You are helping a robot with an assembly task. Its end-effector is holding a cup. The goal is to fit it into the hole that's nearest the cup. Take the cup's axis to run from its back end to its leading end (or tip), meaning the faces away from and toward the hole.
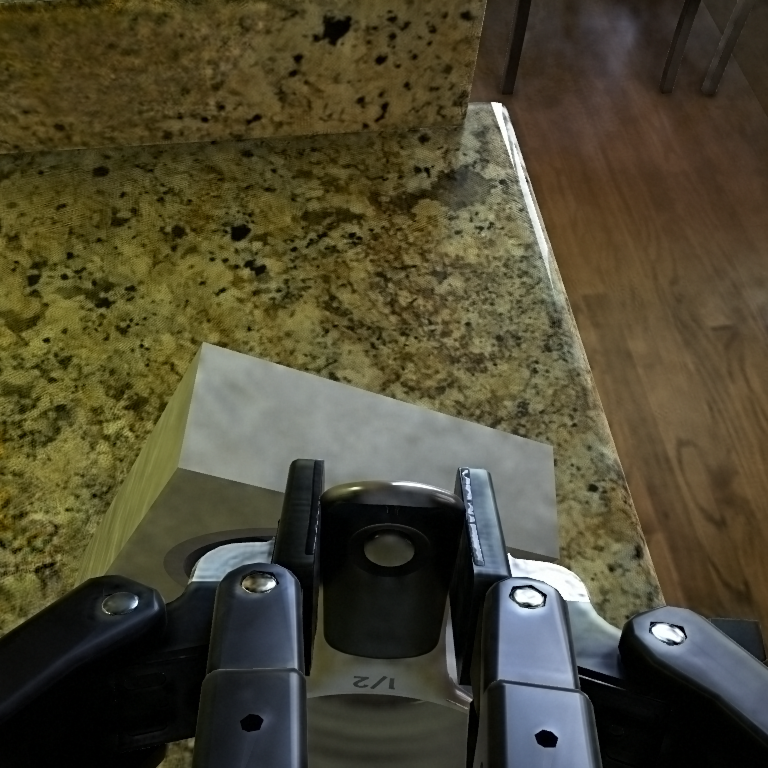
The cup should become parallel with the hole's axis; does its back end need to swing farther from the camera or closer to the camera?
Farther
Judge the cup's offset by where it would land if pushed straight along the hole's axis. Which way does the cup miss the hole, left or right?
right
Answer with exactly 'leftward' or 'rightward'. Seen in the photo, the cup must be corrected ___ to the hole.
leftward
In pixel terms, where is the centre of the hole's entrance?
(306, 580)
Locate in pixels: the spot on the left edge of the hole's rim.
(184, 571)
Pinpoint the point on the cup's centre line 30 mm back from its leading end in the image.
(371, 747)
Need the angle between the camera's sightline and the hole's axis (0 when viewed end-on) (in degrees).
72°
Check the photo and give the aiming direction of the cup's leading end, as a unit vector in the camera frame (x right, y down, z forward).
[0.03, -0.65, 0.76]
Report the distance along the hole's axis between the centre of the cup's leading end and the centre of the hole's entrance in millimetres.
16.6 mm
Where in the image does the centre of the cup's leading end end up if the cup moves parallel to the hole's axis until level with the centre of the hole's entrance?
(378, 584)
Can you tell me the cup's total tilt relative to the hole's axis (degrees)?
18°
